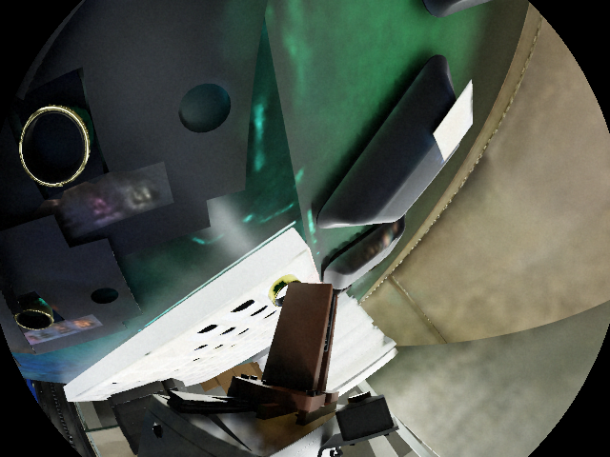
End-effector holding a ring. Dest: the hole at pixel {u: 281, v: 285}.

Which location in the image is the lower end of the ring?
[282, 287]

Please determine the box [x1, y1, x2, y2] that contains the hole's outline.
[260, 269, 299, 298]

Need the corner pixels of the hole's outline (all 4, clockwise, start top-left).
[260, 292], [293, 269], [299, 279], [271, 298]

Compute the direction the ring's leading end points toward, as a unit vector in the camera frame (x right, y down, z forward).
[-0.63, -0.48, 0.62]

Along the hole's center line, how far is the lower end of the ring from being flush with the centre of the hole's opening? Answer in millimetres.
5.9 mm

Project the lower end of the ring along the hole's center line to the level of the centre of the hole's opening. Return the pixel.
[277, 280]

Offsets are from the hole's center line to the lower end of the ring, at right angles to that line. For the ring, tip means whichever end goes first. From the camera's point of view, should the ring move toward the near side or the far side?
Toward the far side.

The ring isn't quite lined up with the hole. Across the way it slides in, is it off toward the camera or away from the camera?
toward

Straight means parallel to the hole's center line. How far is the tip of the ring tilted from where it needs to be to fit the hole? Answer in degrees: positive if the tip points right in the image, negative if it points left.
-8°

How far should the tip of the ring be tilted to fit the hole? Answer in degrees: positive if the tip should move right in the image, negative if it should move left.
+8°

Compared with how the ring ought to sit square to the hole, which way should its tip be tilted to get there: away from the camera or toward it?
Toward it

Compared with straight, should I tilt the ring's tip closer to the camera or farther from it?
Closer to the camera.
